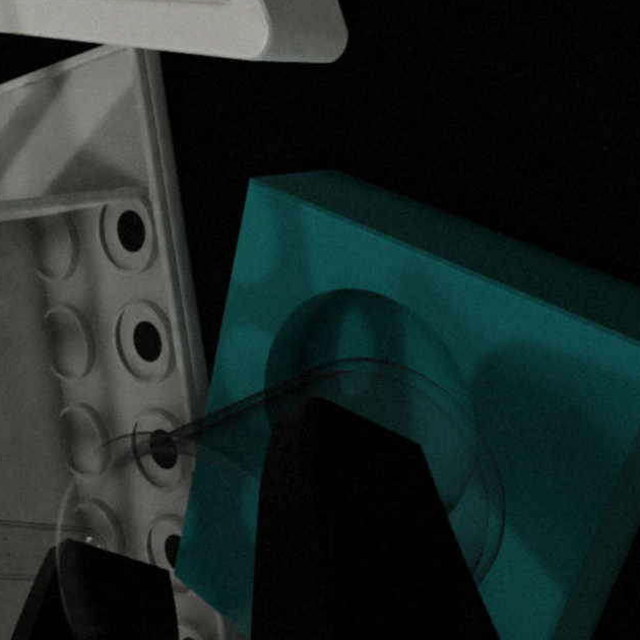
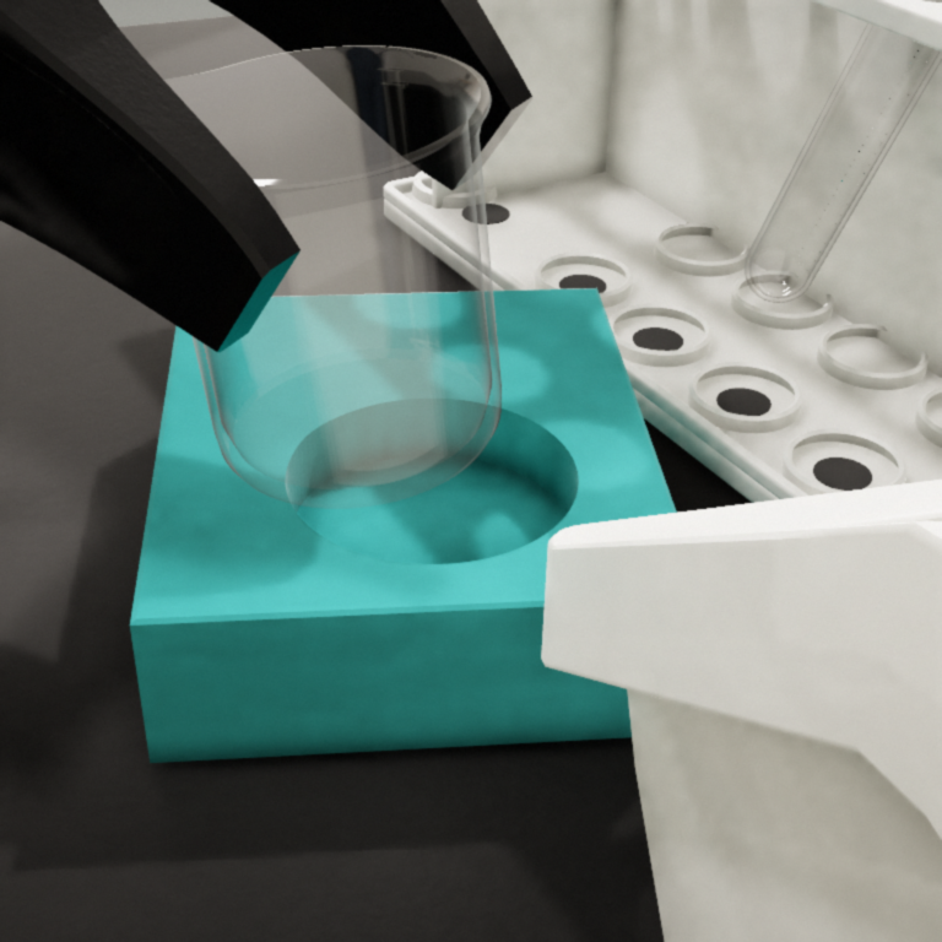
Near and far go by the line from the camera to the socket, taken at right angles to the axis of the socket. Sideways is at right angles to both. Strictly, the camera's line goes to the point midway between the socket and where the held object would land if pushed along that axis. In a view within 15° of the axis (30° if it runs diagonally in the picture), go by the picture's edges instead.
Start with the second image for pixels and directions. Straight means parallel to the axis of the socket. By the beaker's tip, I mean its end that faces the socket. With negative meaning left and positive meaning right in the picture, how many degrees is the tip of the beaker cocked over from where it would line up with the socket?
6°

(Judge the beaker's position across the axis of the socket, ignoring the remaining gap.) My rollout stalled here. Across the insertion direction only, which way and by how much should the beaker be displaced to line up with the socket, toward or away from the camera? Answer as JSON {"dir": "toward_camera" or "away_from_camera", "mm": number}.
{"dir": "toward_camera", "mm": 5.6}

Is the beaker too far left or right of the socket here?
left

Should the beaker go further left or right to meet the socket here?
right
